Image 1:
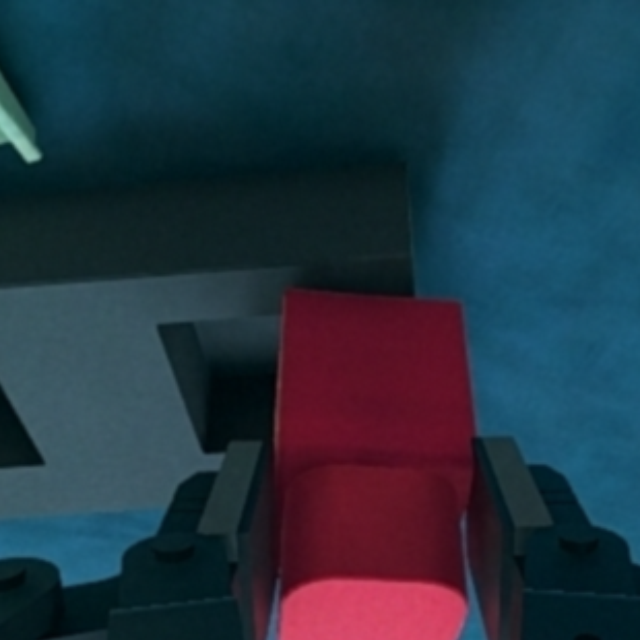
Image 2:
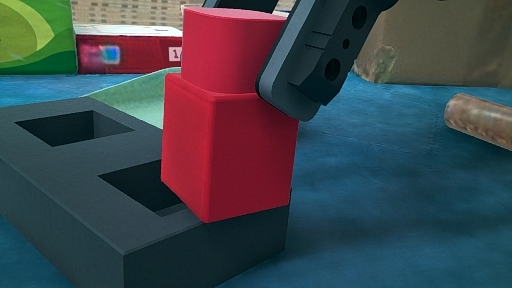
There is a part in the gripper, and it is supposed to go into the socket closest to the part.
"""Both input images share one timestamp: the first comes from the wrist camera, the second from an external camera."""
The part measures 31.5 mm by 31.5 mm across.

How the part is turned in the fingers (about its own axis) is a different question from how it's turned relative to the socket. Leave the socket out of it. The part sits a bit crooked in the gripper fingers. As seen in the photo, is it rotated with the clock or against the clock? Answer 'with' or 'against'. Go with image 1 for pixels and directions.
with

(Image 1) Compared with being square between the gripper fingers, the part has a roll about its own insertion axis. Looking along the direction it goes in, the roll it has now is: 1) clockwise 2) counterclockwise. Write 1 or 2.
1

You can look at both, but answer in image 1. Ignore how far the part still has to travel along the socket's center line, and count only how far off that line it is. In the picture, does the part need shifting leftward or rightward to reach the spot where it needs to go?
It needs shifting leftward.

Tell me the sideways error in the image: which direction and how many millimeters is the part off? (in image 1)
Right, 16.6 mm

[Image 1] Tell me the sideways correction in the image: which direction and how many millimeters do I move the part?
Left, 16.6 mm

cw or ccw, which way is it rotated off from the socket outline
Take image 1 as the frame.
cw

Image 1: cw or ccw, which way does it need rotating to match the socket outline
ccw

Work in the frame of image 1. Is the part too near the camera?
Yes
